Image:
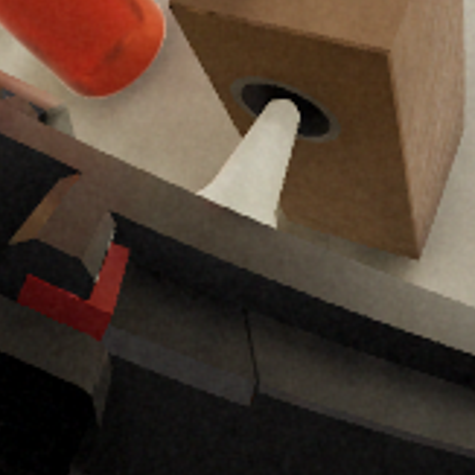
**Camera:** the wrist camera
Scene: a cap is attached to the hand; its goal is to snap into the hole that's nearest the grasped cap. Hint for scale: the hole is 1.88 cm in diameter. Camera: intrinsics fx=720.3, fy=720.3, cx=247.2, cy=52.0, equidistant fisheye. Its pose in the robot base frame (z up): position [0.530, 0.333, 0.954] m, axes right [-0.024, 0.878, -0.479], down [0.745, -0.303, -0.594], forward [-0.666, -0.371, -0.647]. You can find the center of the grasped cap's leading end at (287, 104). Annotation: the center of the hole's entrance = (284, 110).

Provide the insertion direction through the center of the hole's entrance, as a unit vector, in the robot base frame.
[-0.90, 0.43, 0.00]
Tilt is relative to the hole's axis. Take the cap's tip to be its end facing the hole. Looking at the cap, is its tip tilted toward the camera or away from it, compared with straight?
away
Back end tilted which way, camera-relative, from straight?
Toward the camera.
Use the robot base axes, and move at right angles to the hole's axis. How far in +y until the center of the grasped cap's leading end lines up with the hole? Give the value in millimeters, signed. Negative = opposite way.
-2.7
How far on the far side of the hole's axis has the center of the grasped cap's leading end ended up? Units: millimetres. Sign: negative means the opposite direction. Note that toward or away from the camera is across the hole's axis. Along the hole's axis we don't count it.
-4.9
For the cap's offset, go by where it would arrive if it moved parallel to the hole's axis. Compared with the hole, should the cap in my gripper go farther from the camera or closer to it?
It should go farther from the camera.
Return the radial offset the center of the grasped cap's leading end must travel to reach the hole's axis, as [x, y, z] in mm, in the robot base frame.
[-1.3, -2.7, -3.9]
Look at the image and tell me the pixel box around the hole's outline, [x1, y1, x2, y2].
[240, 83, 330, 136]
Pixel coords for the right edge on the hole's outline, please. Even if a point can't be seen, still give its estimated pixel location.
(329, 131)
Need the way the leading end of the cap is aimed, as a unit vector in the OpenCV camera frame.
[0.38, -0.70, 0.60]
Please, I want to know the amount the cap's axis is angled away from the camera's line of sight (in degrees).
55 degrees
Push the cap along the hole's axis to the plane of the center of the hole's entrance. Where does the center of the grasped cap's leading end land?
(288, 101)
